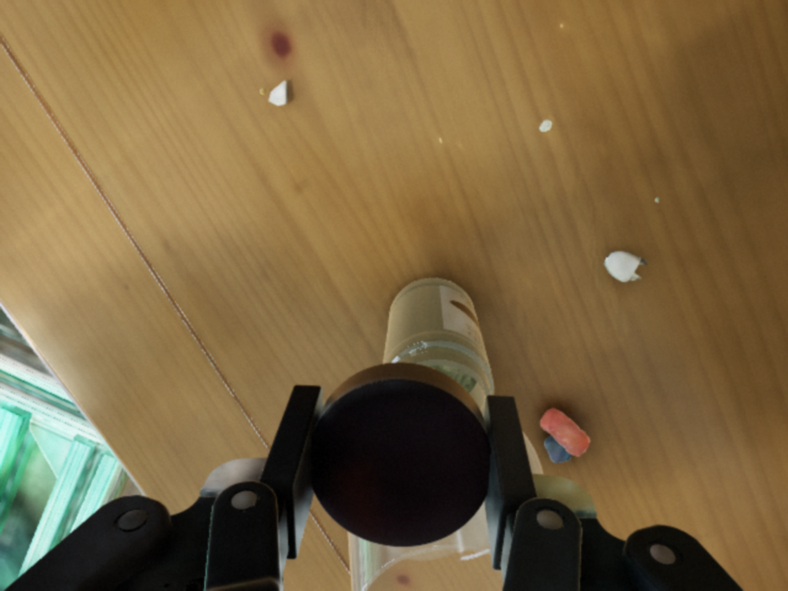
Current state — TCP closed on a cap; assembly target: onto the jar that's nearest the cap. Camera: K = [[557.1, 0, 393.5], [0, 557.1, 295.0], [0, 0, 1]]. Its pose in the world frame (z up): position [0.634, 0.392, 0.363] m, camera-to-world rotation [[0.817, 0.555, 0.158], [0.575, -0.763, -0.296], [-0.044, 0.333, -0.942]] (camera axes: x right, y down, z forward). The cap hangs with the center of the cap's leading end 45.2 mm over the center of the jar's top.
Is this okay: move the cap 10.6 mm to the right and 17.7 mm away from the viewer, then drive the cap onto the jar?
Not yet. Swing the cap's rear end 6° away from the viewer, pivoting on its leading end. Then make that move, and slide it straight on.

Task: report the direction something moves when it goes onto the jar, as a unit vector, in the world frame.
[0.00, 0.00, -1.00]

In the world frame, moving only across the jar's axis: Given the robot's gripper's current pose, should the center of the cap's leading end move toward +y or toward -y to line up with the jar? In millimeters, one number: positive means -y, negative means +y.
7.9

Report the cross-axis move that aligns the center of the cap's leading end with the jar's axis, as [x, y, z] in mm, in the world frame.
[19.0, -7.9, 0.0]

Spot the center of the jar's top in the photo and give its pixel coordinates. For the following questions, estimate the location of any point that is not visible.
(437, 410)

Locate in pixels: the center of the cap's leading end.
(401, 442)

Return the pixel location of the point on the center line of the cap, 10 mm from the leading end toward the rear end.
(399, 463)

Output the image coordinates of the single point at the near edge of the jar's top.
(437, 359)

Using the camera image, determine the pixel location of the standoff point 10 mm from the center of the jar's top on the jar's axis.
(438, 426)

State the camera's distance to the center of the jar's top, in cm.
19.5 cm

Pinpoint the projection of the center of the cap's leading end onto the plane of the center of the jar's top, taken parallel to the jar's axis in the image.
(405, 363)

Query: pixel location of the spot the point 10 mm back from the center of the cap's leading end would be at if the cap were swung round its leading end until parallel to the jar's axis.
(399, 467)
